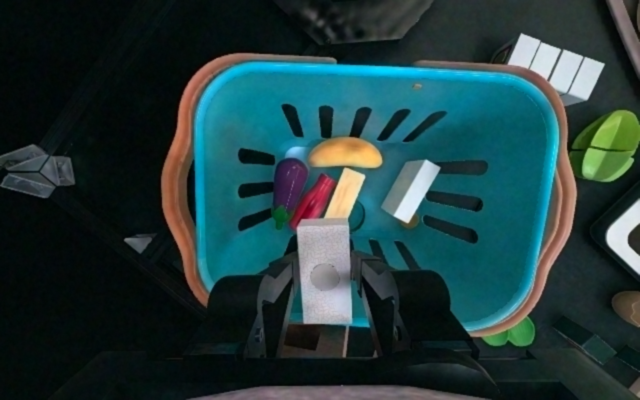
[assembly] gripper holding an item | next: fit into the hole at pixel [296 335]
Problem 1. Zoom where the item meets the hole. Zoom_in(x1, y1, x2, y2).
zoom_in(240, 180, 460, 400)
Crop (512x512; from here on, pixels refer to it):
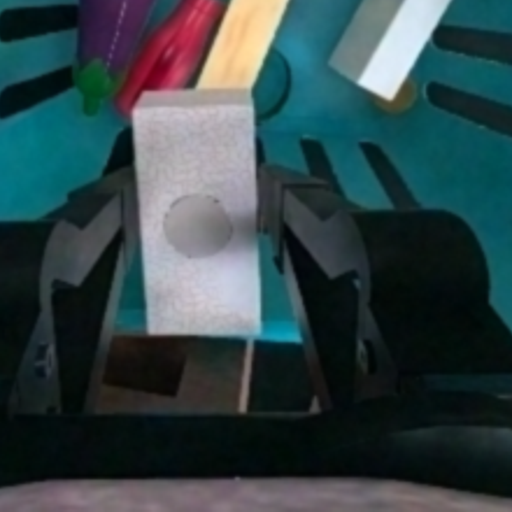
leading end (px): [204, 312]
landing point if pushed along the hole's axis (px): [203, 364]
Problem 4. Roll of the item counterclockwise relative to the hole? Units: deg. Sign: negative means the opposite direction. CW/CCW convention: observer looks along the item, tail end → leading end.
7
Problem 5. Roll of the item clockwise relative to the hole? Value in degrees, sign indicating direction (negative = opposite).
-7
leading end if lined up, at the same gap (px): [131, 310]
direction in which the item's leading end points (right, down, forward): [0.05, 0.99, 0.15]
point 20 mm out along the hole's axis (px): [131, 302]
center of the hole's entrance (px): [130, 361]
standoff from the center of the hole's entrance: 17.4 mm
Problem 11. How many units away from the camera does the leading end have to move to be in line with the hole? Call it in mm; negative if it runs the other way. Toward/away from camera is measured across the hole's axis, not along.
1.0
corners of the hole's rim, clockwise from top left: [92, 331], [190, 346], [176, 397], [65, 377]
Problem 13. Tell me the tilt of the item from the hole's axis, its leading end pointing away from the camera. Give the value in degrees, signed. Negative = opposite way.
1
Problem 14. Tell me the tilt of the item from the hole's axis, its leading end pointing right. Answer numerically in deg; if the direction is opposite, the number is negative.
4
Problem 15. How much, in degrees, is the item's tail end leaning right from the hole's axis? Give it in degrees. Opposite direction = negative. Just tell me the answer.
-4
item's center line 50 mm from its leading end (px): [196, 157]
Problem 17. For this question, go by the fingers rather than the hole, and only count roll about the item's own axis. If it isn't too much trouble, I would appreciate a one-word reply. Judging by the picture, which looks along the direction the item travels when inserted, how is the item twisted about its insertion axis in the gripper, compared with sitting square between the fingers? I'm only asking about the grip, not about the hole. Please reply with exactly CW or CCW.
CW
